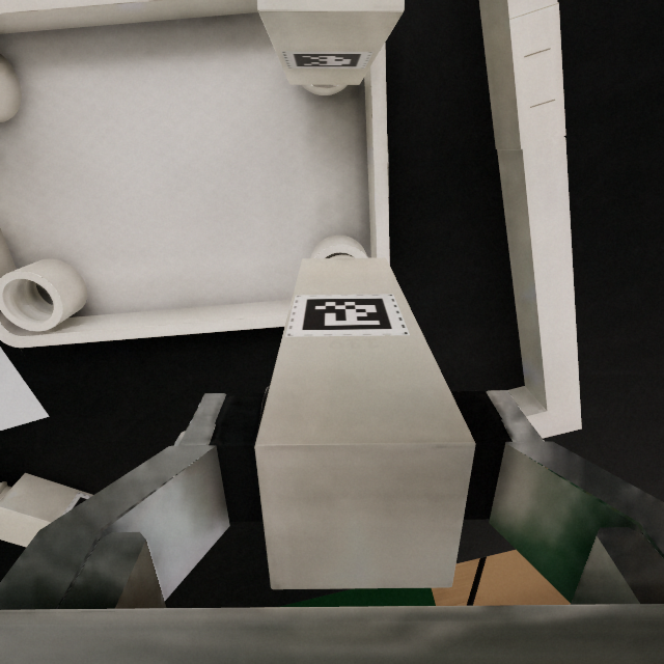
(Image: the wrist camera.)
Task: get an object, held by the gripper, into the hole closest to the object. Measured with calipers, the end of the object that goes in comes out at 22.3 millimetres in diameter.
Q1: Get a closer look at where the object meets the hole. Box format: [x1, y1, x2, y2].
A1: [240, 170, 450, 380]
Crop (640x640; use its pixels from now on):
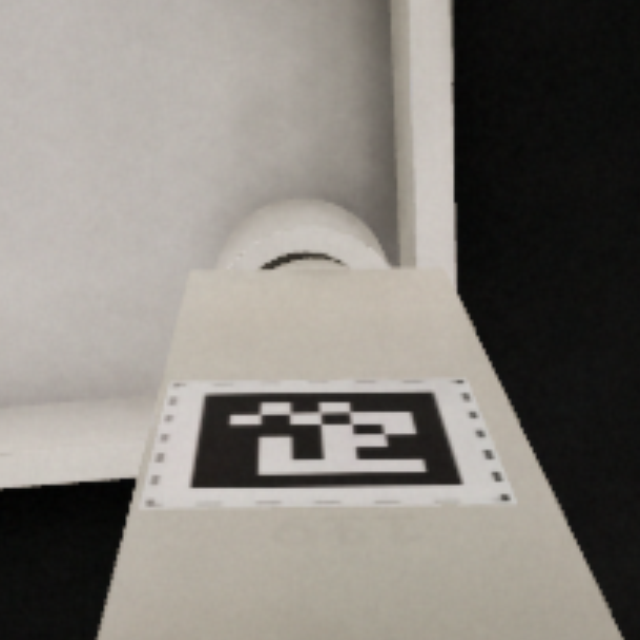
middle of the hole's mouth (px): (305, 324)
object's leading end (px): (311, 327)
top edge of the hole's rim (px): (306, 251)
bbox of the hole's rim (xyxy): [232, 252, 377, 394]
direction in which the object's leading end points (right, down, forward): [0.00, -0.41, 0.91]
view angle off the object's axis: 17°
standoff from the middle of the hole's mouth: 32.7 mm
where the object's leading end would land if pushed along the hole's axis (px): (301, 271)
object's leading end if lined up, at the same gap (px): (316, 388)
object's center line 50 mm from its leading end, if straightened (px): (336, 462)
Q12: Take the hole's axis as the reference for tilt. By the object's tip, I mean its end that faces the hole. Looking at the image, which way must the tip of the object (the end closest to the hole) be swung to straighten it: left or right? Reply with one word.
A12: left
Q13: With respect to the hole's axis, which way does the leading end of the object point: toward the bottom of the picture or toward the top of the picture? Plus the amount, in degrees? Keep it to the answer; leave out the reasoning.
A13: up, 1°
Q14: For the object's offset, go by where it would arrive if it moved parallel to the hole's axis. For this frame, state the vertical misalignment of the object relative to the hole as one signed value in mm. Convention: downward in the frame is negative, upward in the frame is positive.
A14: +8.9 mm
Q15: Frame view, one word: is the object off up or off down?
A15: up
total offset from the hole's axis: 8.9 mm
